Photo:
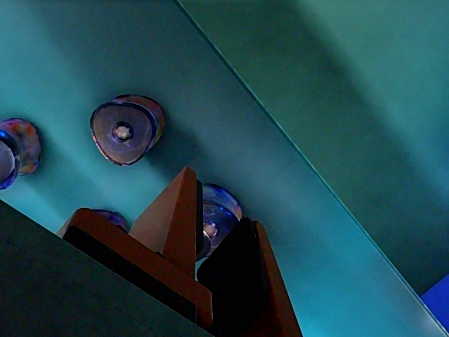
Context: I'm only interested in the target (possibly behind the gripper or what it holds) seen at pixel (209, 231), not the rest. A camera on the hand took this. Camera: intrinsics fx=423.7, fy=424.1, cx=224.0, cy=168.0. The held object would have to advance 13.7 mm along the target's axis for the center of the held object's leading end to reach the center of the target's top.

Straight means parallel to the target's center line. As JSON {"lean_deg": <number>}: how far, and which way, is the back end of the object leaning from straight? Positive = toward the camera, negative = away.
{"lean_deg": -18.2}
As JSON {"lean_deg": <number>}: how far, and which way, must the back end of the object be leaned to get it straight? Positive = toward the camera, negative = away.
{"lean_deg": 18.2}
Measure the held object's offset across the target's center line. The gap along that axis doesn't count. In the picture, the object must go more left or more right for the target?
More right
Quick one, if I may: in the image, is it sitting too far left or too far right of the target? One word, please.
left
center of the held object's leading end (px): (181, 242)
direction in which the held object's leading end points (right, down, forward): [0.12, -0.55, 0.83]
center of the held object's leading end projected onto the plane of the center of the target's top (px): (185, 225)
